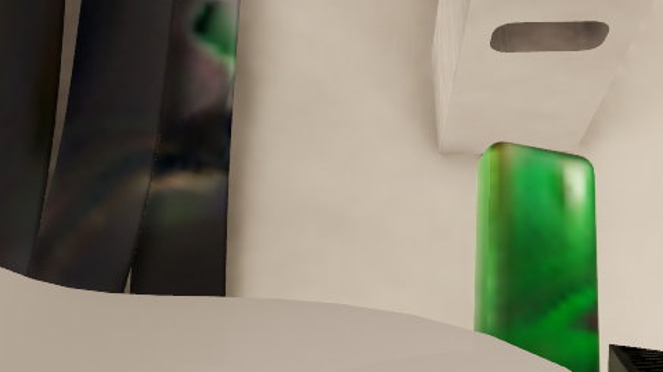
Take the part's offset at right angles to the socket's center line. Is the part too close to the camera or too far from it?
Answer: Too far
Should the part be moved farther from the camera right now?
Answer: No
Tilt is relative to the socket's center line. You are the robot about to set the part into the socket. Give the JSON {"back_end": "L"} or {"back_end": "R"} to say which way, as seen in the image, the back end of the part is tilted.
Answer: {"back_end": "L"}
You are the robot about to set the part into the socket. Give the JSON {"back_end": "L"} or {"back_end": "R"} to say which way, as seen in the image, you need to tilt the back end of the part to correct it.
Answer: {"back_end": "R"}
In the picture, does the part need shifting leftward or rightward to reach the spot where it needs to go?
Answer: It needs shifting rightward.
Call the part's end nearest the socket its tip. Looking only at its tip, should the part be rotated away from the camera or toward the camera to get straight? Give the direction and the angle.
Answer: Toward the camera, 8°
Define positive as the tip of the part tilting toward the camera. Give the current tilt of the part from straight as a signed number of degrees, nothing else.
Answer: -8
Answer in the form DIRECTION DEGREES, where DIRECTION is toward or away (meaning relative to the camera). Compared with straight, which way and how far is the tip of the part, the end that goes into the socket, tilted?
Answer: away 8
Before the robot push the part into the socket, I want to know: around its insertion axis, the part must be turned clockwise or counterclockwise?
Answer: Counterclockwise
